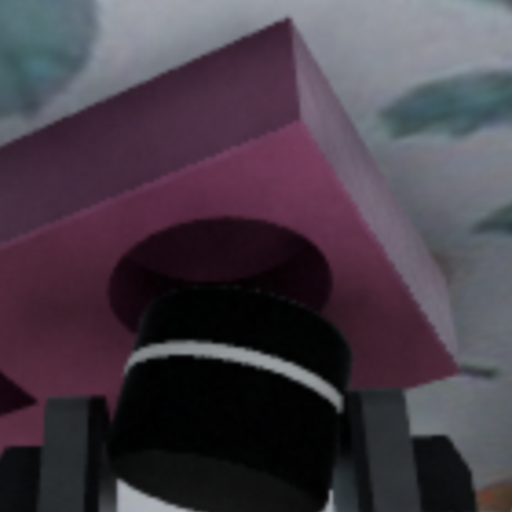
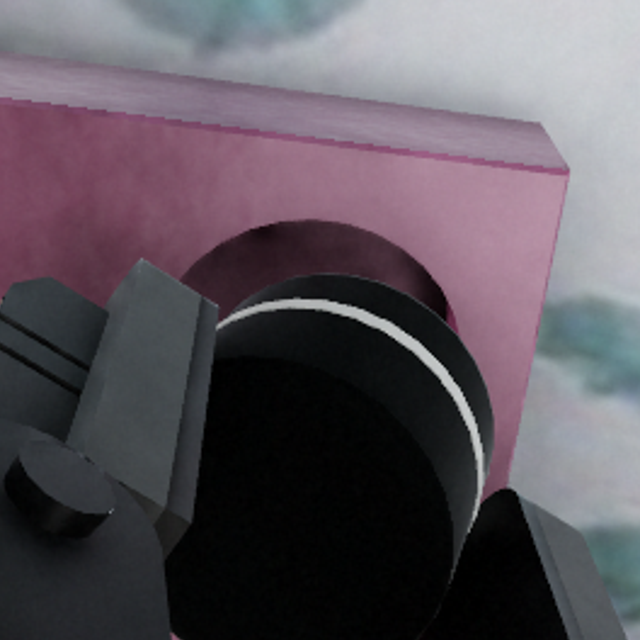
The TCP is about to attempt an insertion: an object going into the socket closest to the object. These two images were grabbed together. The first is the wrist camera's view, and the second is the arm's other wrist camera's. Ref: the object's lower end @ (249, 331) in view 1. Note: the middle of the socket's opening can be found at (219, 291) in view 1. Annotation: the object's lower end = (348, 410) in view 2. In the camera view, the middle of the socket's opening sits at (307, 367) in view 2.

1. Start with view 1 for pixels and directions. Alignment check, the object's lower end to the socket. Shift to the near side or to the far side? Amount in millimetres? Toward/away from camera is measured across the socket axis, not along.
1.3 mm to the far side
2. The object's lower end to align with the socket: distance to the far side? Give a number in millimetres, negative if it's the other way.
1.3
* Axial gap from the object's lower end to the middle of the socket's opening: 7.4 mm
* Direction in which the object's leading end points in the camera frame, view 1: [0.22, -0.93, 0.28]
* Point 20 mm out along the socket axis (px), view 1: (228, 425)
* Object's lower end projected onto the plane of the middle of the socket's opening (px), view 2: (345, 373)
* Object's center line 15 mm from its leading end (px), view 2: (294, 494)
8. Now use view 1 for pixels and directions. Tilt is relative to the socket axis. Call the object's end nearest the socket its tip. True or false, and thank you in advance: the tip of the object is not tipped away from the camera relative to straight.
True
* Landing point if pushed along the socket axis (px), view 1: (245, 283)
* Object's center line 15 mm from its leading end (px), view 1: (223, 442)
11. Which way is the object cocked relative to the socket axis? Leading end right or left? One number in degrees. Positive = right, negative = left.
16
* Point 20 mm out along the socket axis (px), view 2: (311, 475)
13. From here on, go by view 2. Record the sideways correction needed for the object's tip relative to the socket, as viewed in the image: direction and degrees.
Left, 19°
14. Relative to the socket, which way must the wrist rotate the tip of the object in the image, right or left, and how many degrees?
Left, 19 degrees
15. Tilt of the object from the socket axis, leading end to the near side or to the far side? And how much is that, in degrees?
1° to the far side
